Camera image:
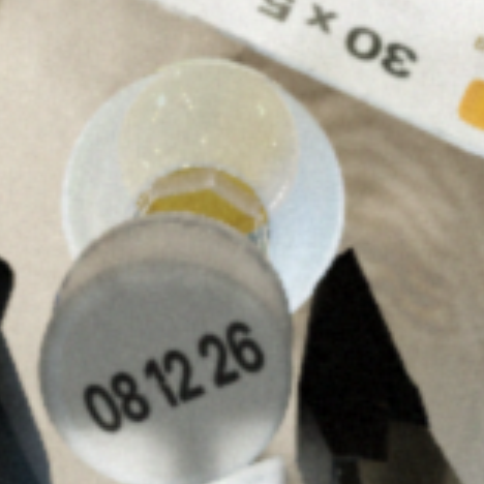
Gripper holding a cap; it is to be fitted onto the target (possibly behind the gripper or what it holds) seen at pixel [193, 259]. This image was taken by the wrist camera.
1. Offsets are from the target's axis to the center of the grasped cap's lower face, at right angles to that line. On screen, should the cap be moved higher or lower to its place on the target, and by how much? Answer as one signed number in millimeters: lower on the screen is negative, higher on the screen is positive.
+2.6 mm
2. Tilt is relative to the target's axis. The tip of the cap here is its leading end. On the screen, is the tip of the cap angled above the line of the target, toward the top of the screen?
Yes
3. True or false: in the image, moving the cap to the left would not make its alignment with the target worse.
False
